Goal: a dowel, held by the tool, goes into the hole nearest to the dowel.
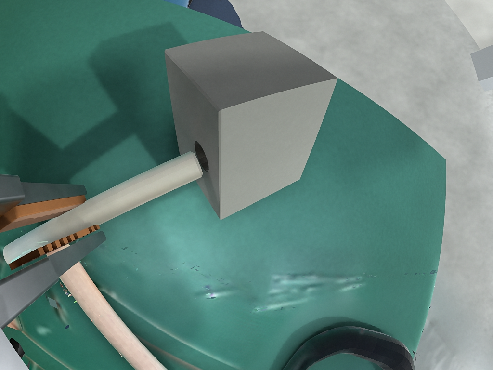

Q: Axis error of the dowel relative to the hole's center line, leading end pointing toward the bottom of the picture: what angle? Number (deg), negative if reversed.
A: -1.0
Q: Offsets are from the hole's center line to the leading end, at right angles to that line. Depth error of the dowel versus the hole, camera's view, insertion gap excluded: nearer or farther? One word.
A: farther
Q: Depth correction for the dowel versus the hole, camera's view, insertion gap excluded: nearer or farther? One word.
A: nearer
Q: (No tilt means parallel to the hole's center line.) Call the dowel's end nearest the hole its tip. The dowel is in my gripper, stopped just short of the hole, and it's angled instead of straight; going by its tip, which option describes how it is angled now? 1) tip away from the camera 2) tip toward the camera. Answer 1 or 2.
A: 2
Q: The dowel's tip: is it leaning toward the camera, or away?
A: toward
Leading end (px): (198, 163)
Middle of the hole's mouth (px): (201, 156)
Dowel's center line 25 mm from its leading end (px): (138, 190)
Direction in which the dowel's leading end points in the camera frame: [0.89, -0.41, 0.21]
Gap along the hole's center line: 2 mm
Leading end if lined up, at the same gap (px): (197, 157)
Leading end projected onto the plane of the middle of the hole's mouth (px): (201, 161)
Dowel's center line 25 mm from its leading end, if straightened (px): (136, 190)
